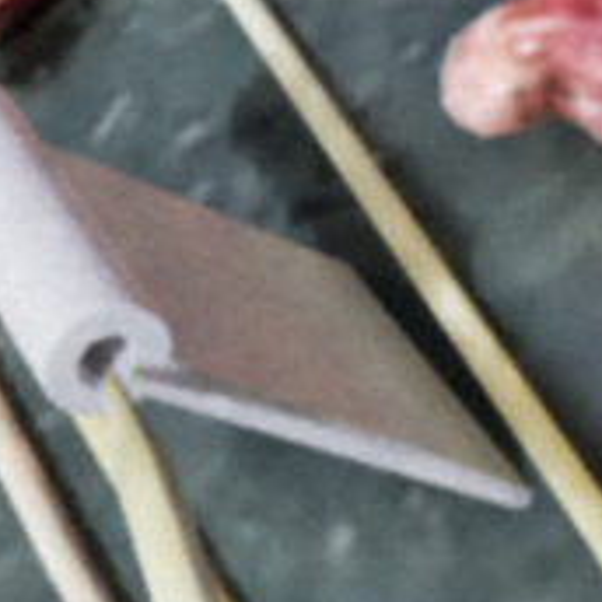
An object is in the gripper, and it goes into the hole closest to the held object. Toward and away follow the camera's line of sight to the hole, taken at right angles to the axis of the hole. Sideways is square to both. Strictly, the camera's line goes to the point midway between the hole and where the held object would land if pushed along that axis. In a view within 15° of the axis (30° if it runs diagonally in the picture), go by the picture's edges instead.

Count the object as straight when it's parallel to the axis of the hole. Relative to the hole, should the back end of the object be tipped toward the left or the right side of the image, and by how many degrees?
Toward the right side, 7 degrees
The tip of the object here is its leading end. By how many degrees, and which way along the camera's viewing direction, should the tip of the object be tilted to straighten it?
14° toward the camera
